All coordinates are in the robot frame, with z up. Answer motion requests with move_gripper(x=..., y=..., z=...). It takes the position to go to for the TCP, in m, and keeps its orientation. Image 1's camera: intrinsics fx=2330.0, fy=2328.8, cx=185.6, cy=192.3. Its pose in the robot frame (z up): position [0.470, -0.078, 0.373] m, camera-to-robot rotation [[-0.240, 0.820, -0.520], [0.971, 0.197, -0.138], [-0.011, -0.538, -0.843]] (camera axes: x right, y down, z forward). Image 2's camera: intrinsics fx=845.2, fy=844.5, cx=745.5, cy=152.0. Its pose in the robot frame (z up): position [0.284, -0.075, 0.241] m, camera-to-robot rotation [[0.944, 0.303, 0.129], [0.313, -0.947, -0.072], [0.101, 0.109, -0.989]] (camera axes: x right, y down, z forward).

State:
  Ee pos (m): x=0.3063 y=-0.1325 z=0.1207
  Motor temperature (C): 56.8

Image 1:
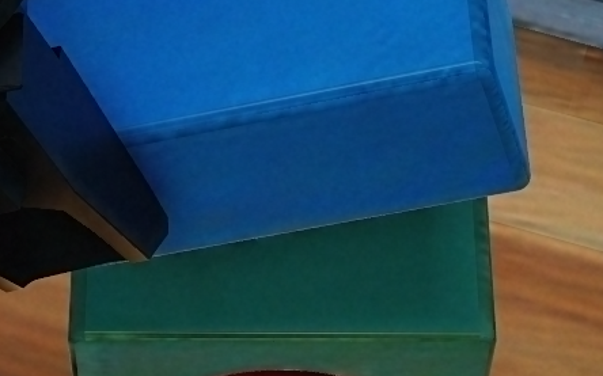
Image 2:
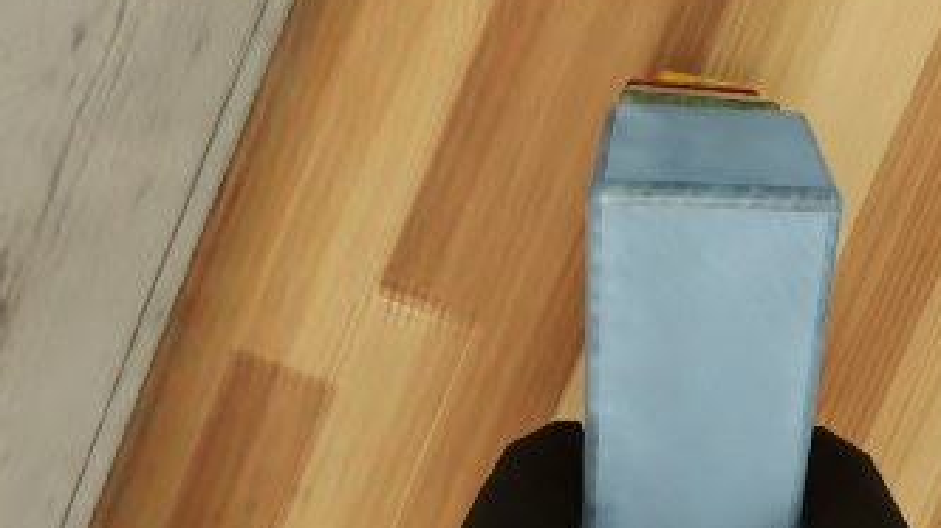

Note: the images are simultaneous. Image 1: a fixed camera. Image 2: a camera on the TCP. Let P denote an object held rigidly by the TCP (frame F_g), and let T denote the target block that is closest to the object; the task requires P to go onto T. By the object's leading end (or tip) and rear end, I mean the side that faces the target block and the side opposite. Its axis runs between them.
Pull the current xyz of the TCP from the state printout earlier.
x=0.3063 y=-0.1325 z=0.1207
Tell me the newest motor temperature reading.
56.8 C
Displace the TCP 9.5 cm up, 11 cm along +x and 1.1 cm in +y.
move_gripper(x=0.4163, y=-0.1215, z=0.2157)
